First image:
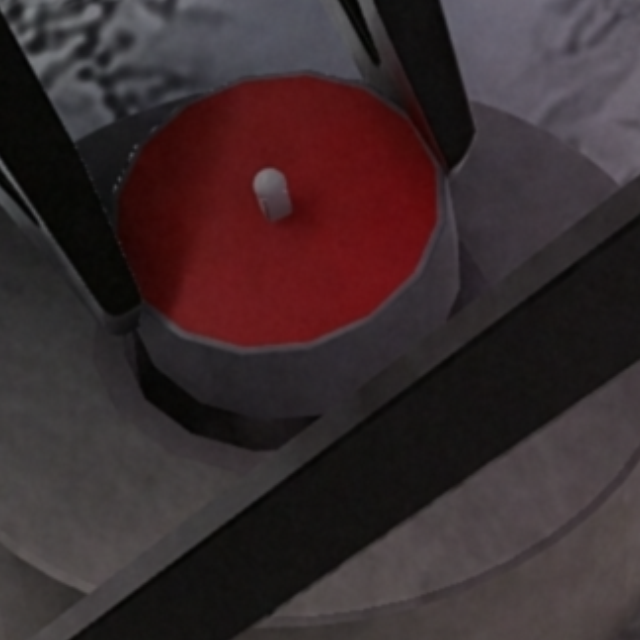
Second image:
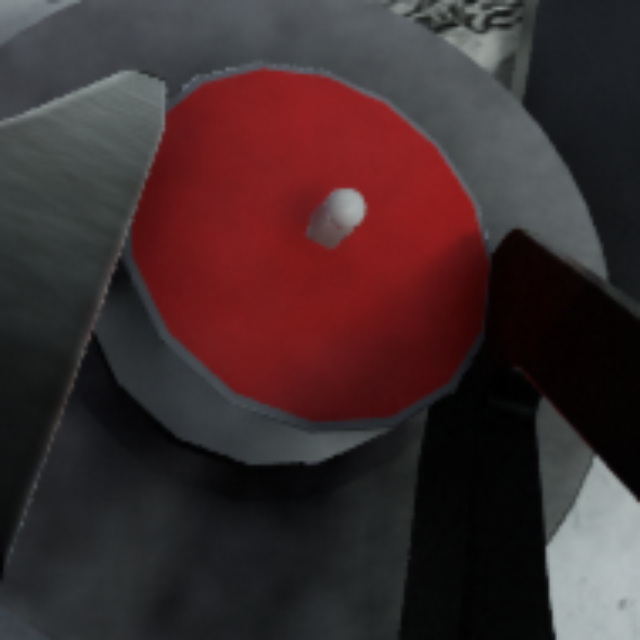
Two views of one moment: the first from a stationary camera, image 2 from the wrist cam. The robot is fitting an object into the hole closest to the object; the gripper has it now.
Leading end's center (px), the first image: (294, 276)
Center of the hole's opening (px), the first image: (293, 326)
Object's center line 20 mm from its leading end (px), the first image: (268, 177)
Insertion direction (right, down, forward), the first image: [0.09, 0.71, 0.70]
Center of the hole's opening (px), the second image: (266, 294)
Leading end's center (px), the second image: (264, 287)
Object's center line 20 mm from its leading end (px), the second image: (352, 200)
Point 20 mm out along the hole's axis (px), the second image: (309, 237)
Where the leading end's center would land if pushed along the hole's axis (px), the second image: (253, 302)
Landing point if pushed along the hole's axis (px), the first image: (298, 316)
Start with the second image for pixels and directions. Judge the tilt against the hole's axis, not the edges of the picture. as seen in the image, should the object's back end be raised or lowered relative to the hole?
it should be lowered.
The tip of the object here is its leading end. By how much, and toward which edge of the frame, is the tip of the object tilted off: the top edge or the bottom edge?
7° toward the bottom edge
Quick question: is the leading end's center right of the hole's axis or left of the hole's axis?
Left
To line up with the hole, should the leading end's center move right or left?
Right
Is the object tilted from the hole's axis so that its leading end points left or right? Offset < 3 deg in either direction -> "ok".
Left
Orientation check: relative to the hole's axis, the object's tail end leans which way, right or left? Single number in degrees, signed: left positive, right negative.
-11
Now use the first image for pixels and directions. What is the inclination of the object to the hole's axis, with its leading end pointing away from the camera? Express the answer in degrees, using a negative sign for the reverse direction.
12
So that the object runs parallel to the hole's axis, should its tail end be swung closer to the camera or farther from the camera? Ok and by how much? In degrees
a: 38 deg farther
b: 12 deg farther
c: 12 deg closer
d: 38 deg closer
b
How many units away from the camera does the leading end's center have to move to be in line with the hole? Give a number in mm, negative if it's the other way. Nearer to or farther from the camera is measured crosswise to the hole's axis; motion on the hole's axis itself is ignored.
-1.6
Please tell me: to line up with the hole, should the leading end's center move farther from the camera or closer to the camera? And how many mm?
Closer, 1.6 mm
